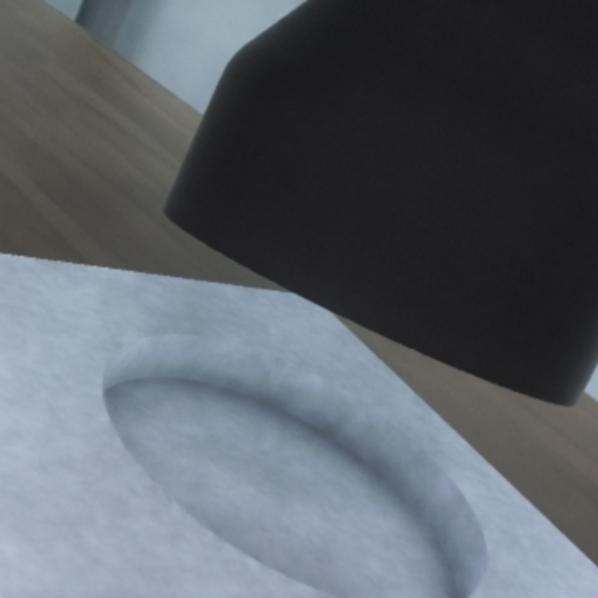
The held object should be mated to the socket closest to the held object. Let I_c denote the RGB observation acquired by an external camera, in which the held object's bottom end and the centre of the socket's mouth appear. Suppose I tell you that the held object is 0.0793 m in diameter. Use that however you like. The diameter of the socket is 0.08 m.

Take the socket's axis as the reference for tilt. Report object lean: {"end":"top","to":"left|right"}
{"end":"top","to":"left"}
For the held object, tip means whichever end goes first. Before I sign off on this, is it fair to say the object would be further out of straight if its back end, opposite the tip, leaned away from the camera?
Yes
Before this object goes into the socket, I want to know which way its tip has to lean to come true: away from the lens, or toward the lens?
Away from the lens
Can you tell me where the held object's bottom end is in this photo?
[364, 302]
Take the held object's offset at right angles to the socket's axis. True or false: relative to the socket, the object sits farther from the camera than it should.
False
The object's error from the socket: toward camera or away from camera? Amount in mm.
Toward camera, 1.6 mm.
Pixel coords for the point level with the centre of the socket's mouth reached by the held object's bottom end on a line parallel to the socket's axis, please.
[281, 449]
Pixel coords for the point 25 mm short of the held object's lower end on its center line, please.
[427, 173]
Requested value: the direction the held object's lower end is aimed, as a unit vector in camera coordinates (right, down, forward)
[-0.41, 0.90, 0.14]
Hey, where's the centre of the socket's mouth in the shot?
[298, 455]
